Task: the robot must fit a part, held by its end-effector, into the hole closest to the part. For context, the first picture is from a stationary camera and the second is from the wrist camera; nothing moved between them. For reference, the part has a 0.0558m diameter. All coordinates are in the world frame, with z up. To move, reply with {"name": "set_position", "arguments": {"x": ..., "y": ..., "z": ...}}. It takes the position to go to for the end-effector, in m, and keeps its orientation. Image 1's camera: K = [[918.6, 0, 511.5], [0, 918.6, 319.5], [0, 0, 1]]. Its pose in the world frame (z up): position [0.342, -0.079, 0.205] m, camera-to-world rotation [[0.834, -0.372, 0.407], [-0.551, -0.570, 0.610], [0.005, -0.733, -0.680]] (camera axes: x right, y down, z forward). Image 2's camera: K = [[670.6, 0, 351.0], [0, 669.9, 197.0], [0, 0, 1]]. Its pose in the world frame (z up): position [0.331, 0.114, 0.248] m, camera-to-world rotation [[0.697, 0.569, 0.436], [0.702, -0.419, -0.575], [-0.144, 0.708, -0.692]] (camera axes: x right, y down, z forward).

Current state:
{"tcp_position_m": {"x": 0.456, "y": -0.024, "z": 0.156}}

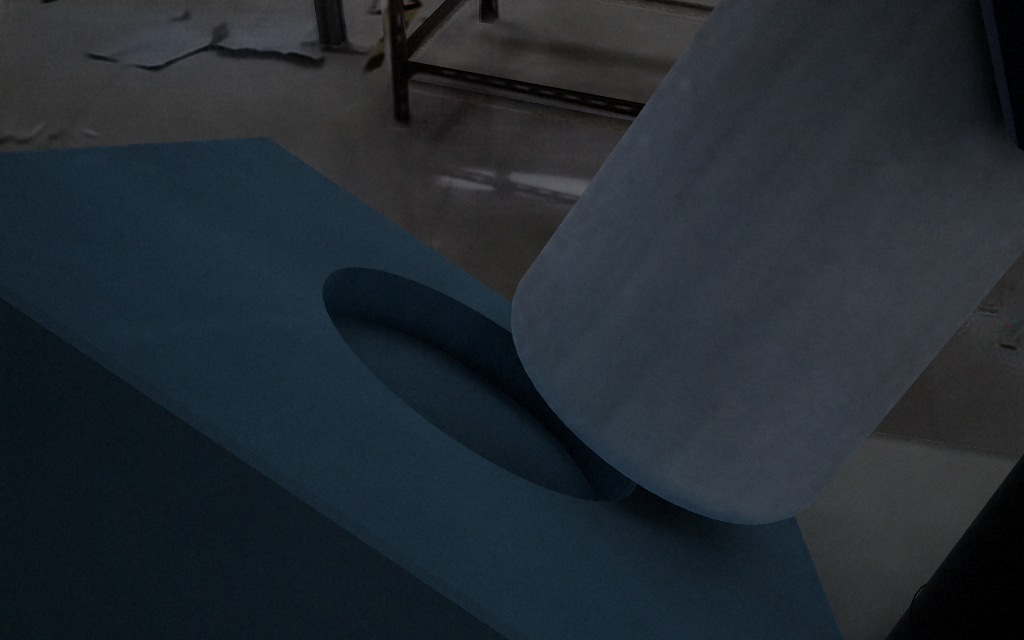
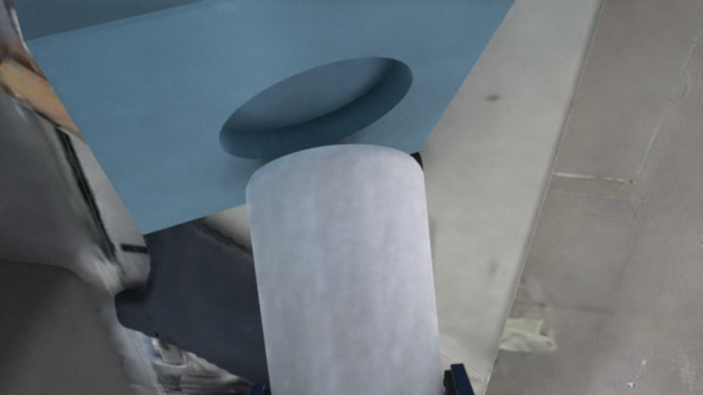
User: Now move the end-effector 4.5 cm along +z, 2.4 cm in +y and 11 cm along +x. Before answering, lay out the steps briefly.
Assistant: Now at {"x": 0.456, "y": -0.024, "z": 0.156}
Move by {"x": 0.110, "y": 0.024, "z": 0.045}
x: 0.456 + 0.110 = 0.566
y: -0.024 + 0.024 = 0.000
z: 0.156 + 0.045 = 0.201
=> {"name": "set_position", "arguments": {"x": 0.566, "y": 0.000, "z": 0.201}}
